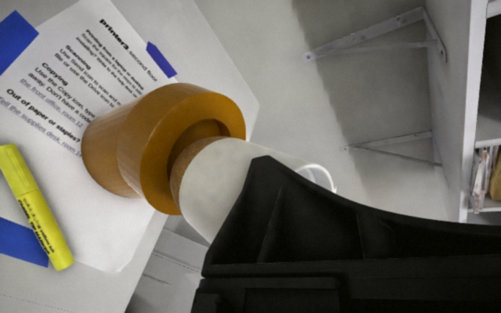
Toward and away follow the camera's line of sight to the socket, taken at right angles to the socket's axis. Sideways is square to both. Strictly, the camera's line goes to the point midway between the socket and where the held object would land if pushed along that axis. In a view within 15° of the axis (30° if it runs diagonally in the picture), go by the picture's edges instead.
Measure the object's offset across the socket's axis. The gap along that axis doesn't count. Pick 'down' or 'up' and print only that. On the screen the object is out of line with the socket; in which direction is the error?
down
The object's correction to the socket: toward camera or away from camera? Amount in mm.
Away from camera, 4.6 mm.
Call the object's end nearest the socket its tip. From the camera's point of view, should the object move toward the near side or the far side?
Toward the far side.
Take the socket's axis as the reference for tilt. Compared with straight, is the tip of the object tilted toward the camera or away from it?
The tip is tilted 12° away from the camera.
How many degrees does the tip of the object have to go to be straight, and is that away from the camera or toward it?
12°, toward the camera
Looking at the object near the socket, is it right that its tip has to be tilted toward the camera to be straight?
Yes
